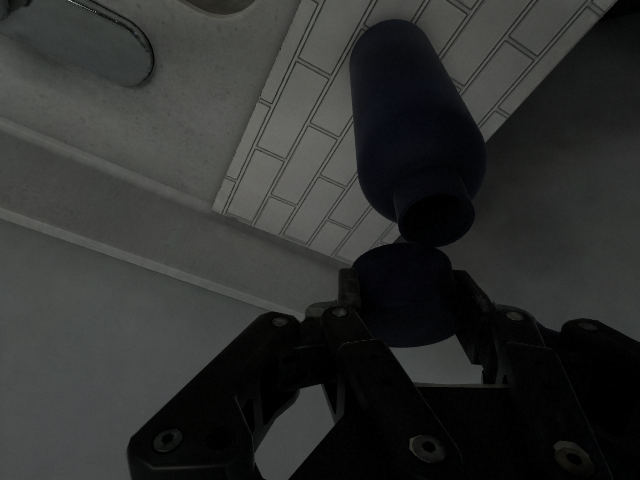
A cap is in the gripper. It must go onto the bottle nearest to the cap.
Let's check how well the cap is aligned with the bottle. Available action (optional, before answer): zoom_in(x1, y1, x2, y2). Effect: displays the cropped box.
zoom_in(210, 140, 500, 430)
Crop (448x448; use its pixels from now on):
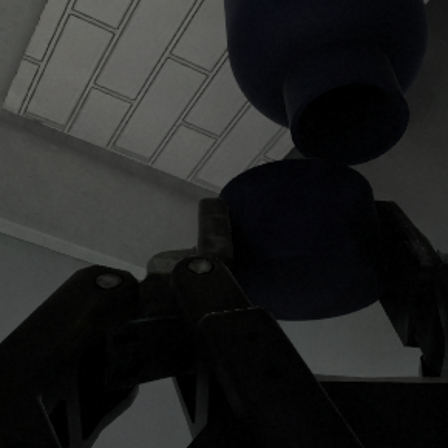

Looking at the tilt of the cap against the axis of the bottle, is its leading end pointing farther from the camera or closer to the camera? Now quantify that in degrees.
closer, 11°

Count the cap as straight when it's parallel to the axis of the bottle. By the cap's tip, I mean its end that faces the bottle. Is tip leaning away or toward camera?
toward

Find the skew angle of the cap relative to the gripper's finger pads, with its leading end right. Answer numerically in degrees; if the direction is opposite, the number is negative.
0

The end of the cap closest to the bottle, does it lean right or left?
It leans right.
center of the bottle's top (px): (349, 125)
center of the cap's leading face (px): (293, 200)
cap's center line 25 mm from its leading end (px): (302, 284)
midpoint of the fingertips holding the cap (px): (293, 228)
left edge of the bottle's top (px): (291, 138)
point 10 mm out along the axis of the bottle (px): (355, 146)
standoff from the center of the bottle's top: 31.6 mm
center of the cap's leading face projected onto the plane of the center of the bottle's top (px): (281, 126)
